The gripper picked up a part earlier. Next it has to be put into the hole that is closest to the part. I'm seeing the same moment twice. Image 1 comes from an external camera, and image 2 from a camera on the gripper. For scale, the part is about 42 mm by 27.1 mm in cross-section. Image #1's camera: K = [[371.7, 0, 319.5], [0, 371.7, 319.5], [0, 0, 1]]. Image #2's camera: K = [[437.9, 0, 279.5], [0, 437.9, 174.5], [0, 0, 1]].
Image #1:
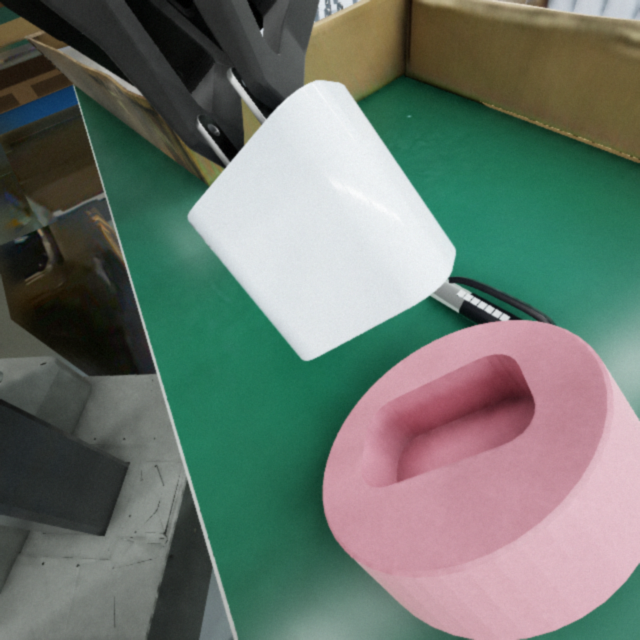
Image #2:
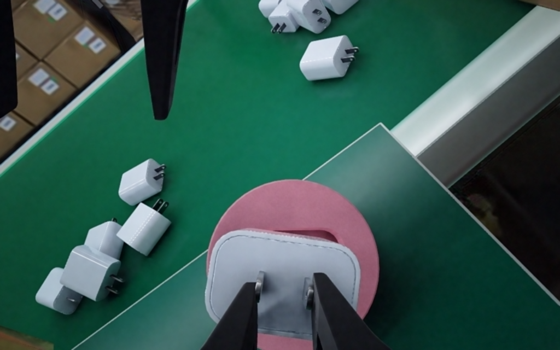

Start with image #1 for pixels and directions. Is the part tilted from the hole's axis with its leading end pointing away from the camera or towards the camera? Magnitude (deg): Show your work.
If it were straight, the part would be seen about 72° from end-on
It's seen about 76° from end-on
Its rear end leans 76 - 72 = 4° away from the camera, so its leading end points towards the camera
Answer: towards, 4°

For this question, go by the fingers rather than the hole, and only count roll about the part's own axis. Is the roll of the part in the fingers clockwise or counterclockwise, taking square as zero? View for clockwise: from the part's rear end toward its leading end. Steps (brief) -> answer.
Across its leading end, its midline runs from [315, 343] to [456, 262]
Square in the fingers, that would run from [311, 348] to [456, 258]
So it's rolled about 8° clockwise
Answer: clockwise

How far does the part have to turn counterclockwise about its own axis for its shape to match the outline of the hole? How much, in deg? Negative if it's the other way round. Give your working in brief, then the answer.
Across its leading end, its midline runs from [315, 343] to [456, 262]
Matched to the hole, that would run from [311, 348] to [456, 258]
So it's rolled about 9° clockwise
Answer: 9

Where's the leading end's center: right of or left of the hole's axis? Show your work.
Leading end at [376, 308], hole at [436, 417]
Gap along the axis ≈ 34.2 mm
Pushed straight in, it lands at [454, 406]
Its miss has a component of 21.1 px right
Scale that way ≈ 3.84 px/mm
Offset = 21.1 / 3.84 = 5.5 mm
Answer: right
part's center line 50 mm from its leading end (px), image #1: [240, 127]
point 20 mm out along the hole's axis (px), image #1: [392, 363]
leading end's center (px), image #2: [281, 269]
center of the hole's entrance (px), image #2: [292, 264]
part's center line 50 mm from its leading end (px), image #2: [283, 289]
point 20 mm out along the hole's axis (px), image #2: [294, 265]
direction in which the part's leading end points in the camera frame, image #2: [-0.01, 0.11, 0.99]
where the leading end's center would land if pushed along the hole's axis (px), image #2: [280, 267]
